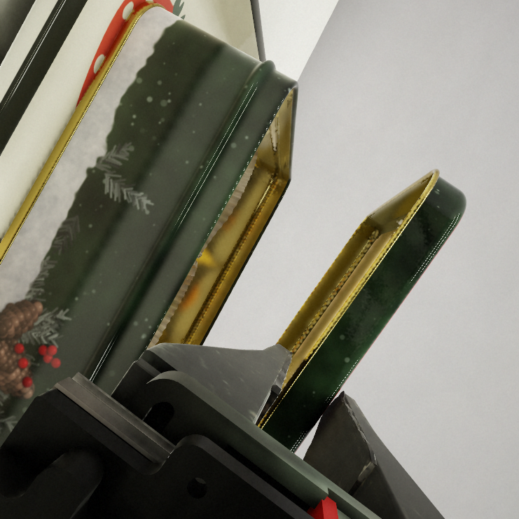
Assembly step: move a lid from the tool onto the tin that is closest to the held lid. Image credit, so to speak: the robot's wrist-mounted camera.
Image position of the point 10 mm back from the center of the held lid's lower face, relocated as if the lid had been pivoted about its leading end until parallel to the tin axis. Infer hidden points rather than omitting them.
x=310, y=343
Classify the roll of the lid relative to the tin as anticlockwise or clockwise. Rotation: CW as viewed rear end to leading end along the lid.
anticlockwise
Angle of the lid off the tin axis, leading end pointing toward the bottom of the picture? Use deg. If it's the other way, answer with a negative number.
-6.9
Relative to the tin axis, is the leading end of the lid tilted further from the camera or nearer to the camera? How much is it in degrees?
0.3° further
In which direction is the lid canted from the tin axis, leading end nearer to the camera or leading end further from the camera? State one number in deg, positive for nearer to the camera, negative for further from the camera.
-0.3
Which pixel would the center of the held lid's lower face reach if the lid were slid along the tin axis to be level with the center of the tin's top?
x=217, y=292
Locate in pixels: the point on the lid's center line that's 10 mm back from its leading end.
x=309, y=345
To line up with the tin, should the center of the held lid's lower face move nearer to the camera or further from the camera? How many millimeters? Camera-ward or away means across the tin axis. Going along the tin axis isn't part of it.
Can't tell exactly from this view: probably between 14 mm nearer and 4 mm further. A closer look or another angle would help.
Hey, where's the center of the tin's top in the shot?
x=215, y=291
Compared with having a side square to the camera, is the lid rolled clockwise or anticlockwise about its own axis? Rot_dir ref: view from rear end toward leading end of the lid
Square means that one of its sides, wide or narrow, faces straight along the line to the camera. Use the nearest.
anticlockwise
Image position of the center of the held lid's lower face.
x=293, y=334
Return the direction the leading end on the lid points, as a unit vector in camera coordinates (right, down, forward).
[-0.81, -0.57, 0.08]
